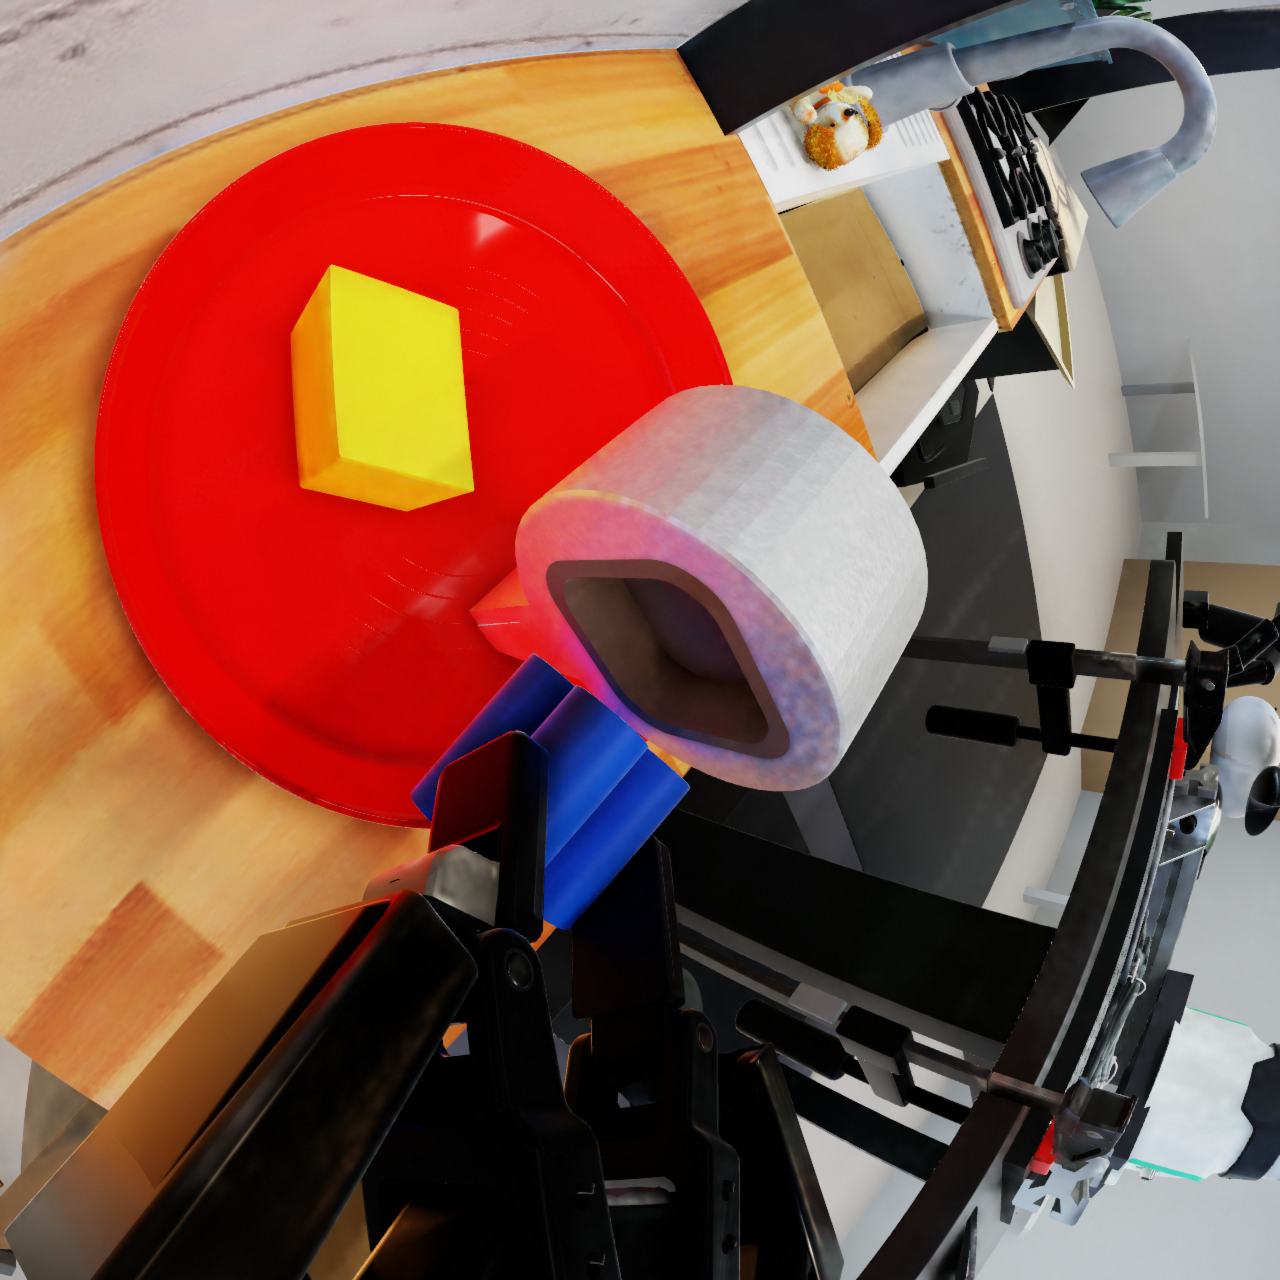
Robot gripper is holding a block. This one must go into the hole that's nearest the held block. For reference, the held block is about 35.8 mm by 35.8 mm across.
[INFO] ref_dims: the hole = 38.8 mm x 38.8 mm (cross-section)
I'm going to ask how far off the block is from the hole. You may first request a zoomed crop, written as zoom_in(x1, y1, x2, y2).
zoom_in(470, 510, 860, 900)
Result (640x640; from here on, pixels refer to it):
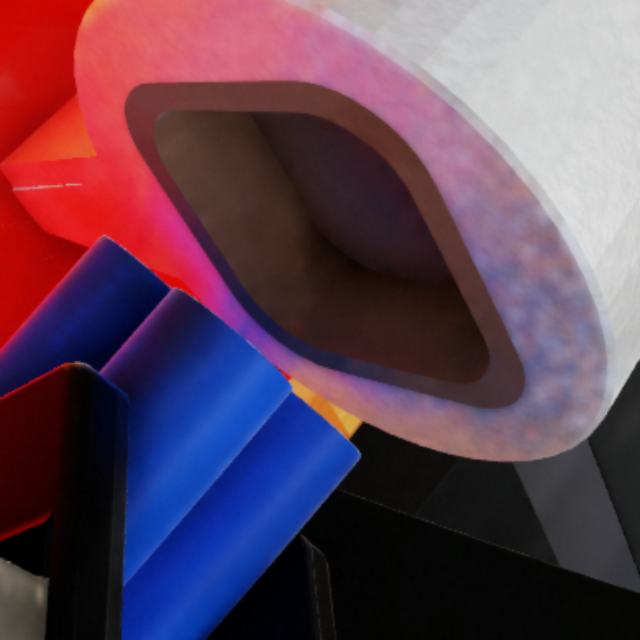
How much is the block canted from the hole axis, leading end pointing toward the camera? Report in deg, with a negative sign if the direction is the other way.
16
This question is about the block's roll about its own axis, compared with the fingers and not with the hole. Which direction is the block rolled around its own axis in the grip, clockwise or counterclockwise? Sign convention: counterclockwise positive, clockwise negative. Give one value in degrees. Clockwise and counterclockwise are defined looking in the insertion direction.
-7
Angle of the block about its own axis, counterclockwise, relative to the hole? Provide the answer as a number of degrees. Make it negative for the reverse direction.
-7
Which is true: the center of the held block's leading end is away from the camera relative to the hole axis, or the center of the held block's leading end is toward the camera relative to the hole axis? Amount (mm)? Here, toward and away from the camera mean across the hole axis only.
21.0 mm away
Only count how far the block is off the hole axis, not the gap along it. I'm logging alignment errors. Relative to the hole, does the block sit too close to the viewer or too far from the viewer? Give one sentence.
It sits too far from the viewer.
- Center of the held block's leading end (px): [230, 346]
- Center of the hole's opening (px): [314, 249]
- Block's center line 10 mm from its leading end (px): [179, 406]
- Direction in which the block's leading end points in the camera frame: [0.64, -0.74, 0.20]
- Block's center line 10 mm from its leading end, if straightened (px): [180, 403]
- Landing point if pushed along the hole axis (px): [266, 305]
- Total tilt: 16°
